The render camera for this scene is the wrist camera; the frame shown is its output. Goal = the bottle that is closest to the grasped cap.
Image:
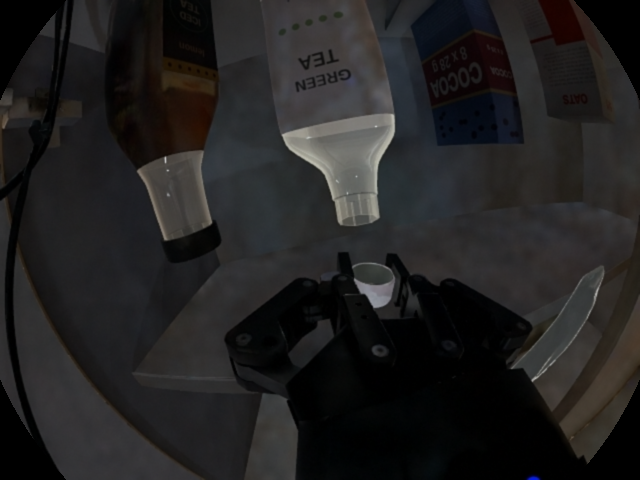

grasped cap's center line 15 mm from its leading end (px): [369, 292]
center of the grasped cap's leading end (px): [372, 273]
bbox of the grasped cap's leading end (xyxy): [348, 262, 395, 286]

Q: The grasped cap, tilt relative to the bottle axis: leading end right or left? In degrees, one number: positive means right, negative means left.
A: 11.8

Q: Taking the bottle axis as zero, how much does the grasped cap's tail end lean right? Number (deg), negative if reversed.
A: -11.8

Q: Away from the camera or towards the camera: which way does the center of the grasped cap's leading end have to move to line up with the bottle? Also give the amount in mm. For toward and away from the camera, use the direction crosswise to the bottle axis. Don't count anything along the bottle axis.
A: Unclear from this view: somewhere between 7 mm towards and 3 mm away. A closer look or another angle would help.
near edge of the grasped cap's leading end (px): [373, 286]
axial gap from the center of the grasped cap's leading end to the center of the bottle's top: 36 mm
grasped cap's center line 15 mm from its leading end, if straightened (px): [373, 293]
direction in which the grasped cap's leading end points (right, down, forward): [0.03, -0.93, -0.38]
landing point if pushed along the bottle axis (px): [366, 219]
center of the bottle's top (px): [358, 219]
